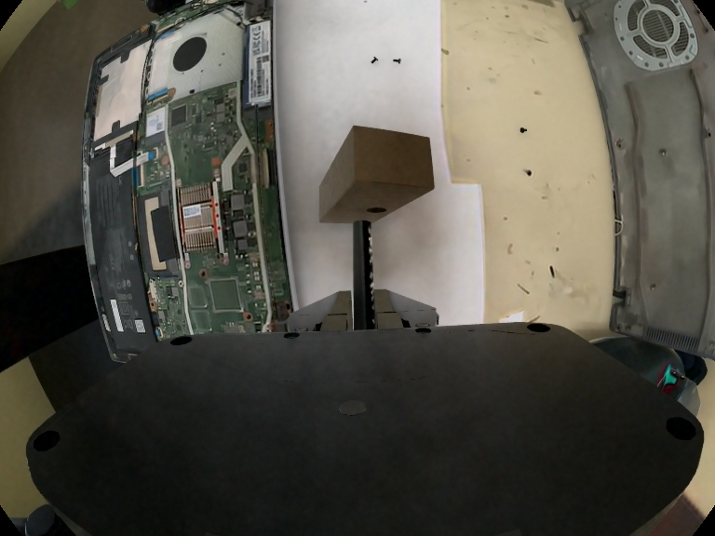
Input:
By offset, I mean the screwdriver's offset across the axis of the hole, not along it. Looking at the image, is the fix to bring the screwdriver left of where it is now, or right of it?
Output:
The fix is to bring it right.
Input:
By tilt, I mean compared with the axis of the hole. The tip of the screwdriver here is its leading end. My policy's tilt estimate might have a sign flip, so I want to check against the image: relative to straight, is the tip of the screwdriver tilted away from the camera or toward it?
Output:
The tip is tilted away from the camera.
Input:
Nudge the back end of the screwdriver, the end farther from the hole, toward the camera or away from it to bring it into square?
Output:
Away from it
